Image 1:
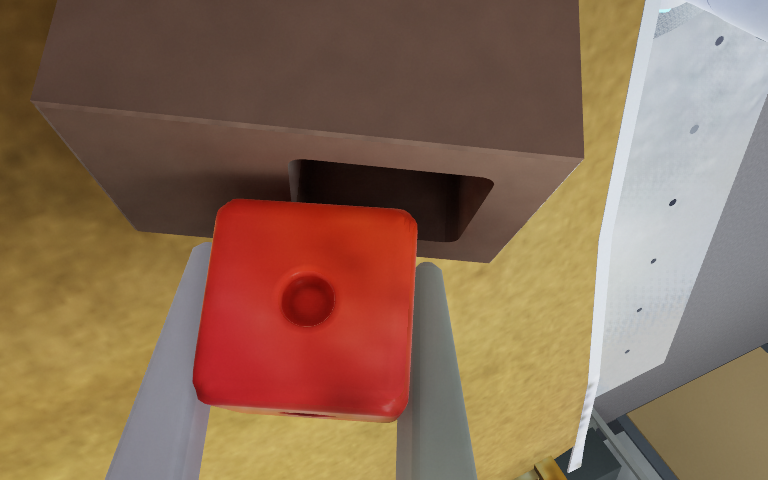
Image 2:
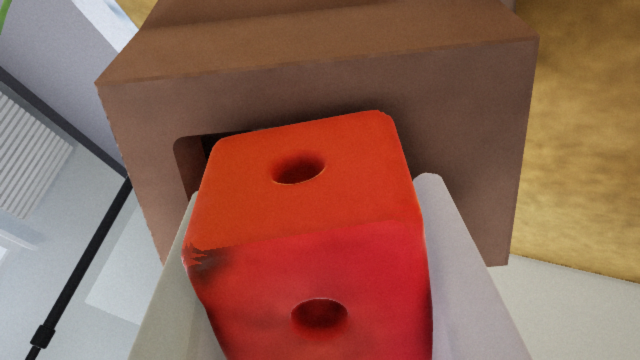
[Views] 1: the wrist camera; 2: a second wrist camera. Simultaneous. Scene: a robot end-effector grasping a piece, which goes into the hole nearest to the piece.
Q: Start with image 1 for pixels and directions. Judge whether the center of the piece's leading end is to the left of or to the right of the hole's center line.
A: Left

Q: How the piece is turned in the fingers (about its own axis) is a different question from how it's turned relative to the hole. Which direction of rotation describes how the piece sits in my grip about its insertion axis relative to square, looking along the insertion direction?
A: Counterclockwise

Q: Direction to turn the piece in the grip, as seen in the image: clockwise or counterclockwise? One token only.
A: clockwise

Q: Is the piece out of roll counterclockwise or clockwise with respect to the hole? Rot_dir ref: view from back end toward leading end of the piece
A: Counterclockwise

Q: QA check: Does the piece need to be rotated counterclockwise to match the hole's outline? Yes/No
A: No

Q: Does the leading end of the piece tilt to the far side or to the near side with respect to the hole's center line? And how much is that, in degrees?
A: 1 degree to the near side

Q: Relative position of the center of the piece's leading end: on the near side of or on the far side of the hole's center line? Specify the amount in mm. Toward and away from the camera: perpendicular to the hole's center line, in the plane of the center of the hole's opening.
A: 3.9 mm to the far side

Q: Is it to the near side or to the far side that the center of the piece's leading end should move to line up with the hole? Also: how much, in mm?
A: 3.9 mm to the near side

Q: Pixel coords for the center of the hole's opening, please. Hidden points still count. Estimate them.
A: (383, 206)

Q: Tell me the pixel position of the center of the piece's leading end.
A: (325, 230)

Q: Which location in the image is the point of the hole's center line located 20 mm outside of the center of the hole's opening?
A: (376, 311)

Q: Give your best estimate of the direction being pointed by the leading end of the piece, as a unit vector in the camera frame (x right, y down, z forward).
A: [0.07, -0.95, 0.31]

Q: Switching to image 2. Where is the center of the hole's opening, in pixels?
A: (269, 199)

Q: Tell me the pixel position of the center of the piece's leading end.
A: (316, 191)

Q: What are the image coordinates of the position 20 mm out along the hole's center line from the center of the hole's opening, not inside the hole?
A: (263, 264)

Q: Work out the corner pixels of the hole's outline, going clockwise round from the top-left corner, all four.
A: (169, 137), (343, 120), (355, 252), (208, 266)

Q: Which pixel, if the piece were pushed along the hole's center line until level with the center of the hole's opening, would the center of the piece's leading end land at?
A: (315, 179)

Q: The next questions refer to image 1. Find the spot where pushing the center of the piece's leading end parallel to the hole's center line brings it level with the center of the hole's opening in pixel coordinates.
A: (327, 209)

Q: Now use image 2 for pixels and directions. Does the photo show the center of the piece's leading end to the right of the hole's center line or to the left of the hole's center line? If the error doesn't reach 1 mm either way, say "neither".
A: Right

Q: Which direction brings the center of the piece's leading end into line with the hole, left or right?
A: Left
